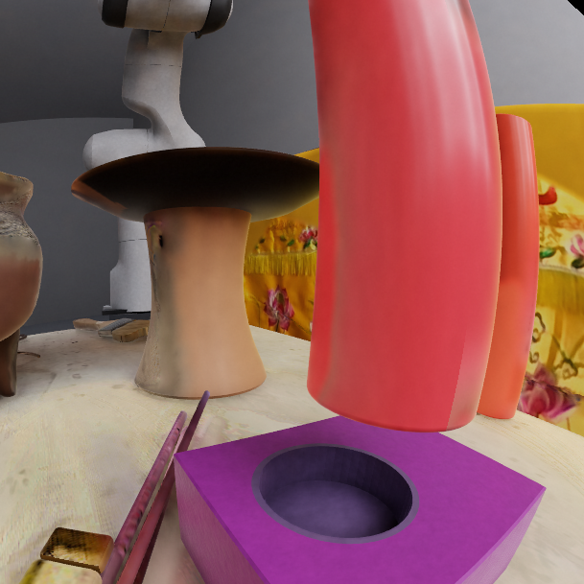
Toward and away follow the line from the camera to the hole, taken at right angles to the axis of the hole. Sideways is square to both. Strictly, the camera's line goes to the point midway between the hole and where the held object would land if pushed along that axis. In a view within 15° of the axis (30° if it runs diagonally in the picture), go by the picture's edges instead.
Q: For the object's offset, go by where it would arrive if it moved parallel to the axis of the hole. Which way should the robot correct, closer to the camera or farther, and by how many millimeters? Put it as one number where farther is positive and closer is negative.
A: +0.9 mm

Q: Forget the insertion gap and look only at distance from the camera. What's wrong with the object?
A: Too close to the camera.

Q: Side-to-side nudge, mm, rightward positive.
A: -9.0 mm

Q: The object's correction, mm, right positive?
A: -9.0 mm

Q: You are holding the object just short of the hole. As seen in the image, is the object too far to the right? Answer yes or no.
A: Yes
